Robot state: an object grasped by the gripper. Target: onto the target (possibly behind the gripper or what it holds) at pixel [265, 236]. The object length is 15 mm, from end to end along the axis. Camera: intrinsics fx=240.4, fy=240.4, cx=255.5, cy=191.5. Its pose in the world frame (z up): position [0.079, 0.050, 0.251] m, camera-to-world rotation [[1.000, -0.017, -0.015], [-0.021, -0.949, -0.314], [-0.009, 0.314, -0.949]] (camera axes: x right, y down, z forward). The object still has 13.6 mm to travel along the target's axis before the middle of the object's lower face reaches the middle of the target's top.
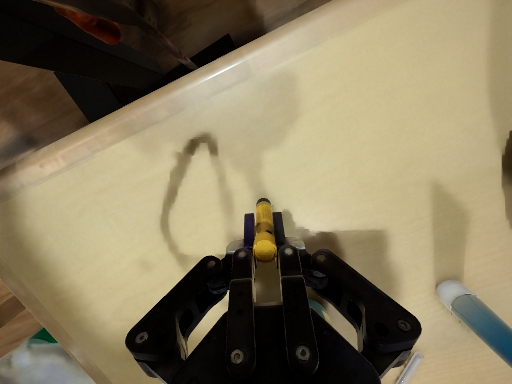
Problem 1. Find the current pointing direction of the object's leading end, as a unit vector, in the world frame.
[0.01, -0.15, -0.99]

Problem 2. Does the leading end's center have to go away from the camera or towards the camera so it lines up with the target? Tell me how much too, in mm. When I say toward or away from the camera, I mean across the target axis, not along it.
Away, 3.1 mm

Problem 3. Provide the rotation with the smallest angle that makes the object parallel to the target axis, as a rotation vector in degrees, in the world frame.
[9, 1, 0]

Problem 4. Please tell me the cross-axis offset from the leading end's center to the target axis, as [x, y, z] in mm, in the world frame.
[1.0, -3.1, 0.0]

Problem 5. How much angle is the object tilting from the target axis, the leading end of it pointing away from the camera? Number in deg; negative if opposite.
8.6

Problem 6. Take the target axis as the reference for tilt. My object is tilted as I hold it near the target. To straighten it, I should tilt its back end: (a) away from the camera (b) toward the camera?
a

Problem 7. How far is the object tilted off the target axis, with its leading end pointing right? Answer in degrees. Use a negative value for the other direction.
0.5

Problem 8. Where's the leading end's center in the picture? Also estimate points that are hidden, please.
(264, 242)

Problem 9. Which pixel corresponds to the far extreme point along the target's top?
(265, 243)

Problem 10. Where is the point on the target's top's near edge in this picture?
(265, 229)

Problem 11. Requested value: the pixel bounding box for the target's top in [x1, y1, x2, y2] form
[257, 229, 273, 243]

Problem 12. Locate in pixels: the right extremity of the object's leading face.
(275, 242)

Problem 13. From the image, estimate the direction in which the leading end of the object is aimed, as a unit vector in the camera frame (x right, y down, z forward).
[0.03, -0.17, 0.99]

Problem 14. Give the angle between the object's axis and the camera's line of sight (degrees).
21.7 degrees

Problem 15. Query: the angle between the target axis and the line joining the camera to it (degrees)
28.9 degrees

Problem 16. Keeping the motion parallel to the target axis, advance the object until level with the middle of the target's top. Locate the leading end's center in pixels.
(264, 233)
